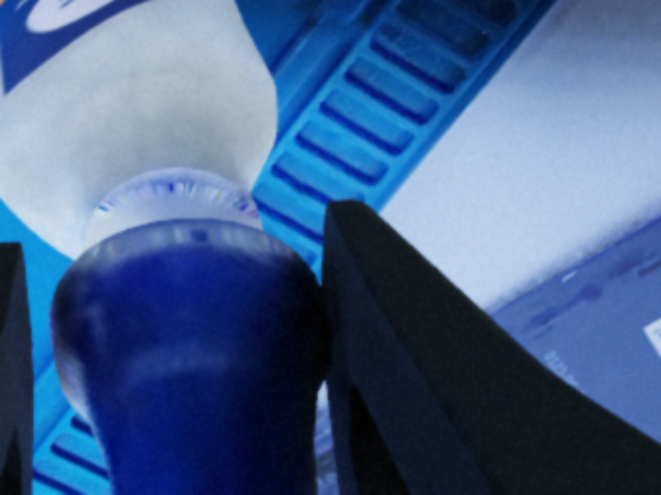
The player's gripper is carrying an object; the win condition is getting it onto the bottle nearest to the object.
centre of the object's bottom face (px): (185, 310)
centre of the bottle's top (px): (173, 242)
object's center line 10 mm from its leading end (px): (199, 404)
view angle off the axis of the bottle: 32°
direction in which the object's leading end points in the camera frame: [-0.06, -0.55, 0.83]
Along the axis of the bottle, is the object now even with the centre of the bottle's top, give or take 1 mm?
no
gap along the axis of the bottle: 21 mm
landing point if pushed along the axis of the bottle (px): (159, 183)
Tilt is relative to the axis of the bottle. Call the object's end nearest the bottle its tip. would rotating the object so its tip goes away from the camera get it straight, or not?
yes
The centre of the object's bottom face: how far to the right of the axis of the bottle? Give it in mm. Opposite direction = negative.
0
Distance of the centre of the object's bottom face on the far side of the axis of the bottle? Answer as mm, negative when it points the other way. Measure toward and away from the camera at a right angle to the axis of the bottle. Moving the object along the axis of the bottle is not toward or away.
-7
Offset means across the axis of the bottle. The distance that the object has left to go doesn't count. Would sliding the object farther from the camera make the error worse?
No
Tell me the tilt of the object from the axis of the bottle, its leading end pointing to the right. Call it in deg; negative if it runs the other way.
2
